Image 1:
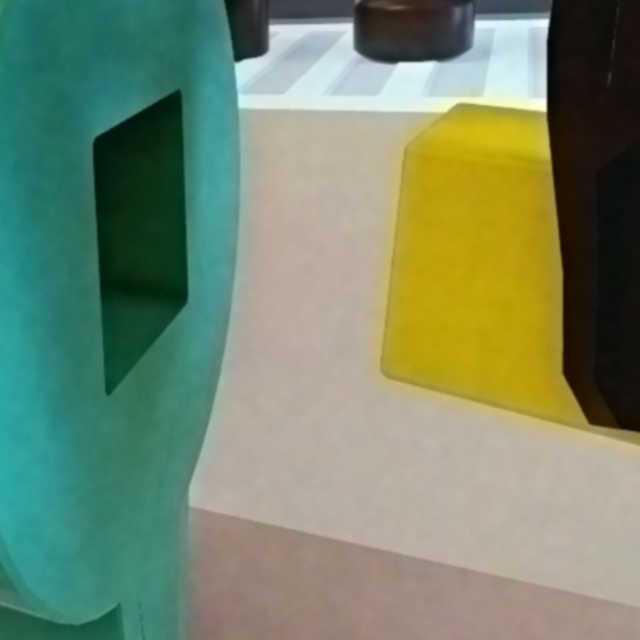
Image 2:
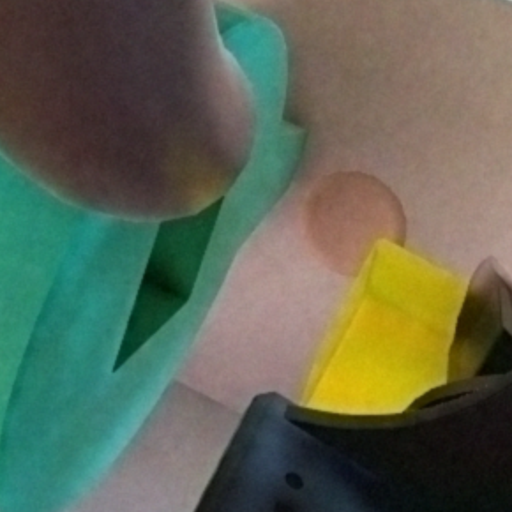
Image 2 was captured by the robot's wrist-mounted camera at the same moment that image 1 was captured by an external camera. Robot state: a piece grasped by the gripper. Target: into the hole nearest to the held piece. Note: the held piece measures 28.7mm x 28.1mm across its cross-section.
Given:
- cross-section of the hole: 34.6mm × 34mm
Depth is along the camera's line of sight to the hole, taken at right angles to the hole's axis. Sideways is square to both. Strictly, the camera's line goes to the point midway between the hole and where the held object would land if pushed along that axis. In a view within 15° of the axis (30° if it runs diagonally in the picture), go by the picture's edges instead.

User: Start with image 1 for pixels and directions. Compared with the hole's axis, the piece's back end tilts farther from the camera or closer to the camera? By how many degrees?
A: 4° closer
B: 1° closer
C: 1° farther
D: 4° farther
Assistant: A
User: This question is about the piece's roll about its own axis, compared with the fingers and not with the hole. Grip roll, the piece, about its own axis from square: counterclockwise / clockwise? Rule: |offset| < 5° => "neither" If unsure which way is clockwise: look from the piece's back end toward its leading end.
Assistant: neither
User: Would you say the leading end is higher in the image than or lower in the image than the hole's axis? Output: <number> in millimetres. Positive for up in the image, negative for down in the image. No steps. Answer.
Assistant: 3
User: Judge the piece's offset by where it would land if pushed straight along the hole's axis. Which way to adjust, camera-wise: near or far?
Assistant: Near.
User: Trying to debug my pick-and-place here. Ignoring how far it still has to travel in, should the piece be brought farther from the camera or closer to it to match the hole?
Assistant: Closer
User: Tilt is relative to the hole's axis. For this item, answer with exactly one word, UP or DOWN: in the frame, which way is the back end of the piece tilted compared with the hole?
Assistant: DOWN
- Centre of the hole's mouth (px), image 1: (146, 231)
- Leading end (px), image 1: (417, 230)
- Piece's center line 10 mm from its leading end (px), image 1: (510, 247)
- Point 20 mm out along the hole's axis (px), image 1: (297, 244)
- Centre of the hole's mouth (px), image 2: (179, 259)
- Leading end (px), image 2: (338, 325)
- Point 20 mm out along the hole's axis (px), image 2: (269, 303)
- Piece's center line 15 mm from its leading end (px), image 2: (412, 366)
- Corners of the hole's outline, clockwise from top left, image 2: (166, 205), (236, 161), (188, 300), (110, 376)
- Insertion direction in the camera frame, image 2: [-0.90, -0.36, 0.23]
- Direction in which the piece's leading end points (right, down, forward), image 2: [-0.88, -0.45, 0.13]
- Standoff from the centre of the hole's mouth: 34 mm
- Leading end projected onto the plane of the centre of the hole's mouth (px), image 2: (179, 248)
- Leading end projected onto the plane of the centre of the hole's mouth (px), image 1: (154, 209)
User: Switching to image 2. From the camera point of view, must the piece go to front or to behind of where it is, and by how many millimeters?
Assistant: To behind, 3 mm
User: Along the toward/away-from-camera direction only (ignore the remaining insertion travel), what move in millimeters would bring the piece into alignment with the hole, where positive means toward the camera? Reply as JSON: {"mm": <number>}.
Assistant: {"mm": -3}
